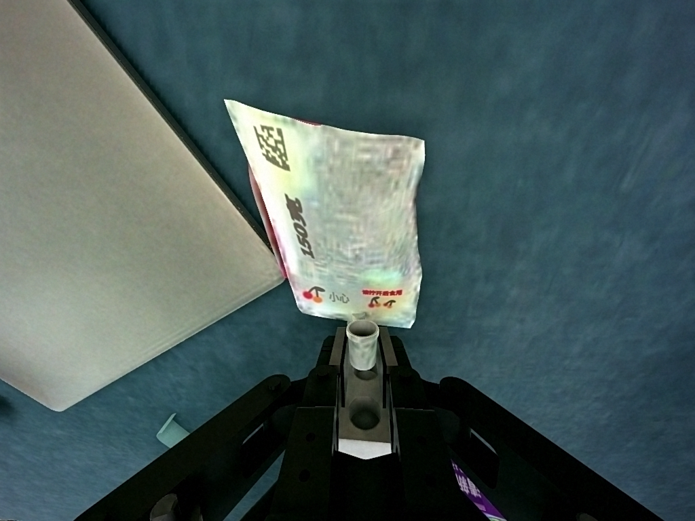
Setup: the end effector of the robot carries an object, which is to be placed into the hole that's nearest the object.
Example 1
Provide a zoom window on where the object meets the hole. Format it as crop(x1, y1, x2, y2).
crop(290, 290, 460, 460)
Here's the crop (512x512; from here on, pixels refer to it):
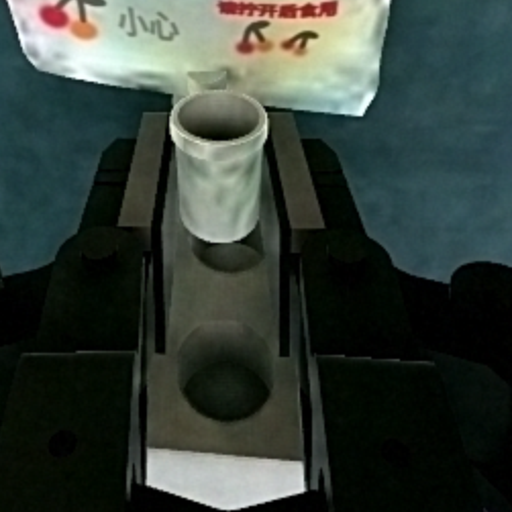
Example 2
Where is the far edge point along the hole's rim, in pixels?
[223, 319]
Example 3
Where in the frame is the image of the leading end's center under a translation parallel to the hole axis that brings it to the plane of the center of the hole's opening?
[223, 321]
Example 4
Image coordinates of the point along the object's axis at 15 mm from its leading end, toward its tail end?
[218, 148]
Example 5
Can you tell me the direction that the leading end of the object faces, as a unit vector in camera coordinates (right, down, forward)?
[0.03, 0.96, 0.28]
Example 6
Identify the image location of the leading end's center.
[219, 217]
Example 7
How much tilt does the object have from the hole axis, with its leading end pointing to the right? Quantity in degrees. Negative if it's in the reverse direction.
-1
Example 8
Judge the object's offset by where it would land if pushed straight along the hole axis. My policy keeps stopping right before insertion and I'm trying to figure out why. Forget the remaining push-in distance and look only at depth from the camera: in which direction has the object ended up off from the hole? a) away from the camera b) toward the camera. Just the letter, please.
a
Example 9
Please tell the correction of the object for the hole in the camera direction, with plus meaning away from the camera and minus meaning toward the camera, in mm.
-9.0 mm
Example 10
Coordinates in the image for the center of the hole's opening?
[225, 367]
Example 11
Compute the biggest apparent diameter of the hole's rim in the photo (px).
103
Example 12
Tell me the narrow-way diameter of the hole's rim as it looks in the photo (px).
98
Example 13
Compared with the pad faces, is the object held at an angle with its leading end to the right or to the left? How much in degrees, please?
0°
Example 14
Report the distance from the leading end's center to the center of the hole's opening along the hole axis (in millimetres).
28.7
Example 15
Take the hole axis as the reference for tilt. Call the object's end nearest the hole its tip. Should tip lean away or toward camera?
away
